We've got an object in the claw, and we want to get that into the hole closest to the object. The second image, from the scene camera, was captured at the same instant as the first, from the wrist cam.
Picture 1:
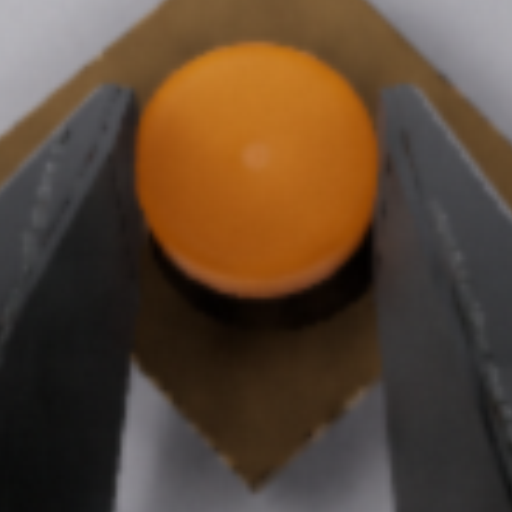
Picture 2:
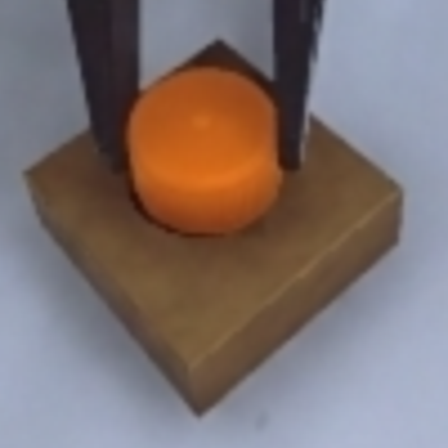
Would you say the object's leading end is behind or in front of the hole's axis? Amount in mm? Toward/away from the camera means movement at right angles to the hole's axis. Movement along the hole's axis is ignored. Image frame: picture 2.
In front, 2.0 mm
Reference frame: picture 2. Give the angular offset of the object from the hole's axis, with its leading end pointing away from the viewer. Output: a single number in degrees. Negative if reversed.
-0.7
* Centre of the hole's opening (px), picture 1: [270, 207]
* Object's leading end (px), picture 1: [259, 183]
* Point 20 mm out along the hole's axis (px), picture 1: [268, 155]
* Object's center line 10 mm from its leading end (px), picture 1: [255, 158]
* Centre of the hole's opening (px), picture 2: [202, 166]
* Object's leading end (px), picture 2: [207, 170]
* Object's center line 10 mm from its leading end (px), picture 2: [202, 126]
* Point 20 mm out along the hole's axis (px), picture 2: [188, 77]
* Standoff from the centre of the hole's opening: 1.7 mm
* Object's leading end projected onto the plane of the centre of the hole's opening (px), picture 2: [208, 177]
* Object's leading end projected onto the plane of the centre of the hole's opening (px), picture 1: [259, 187]
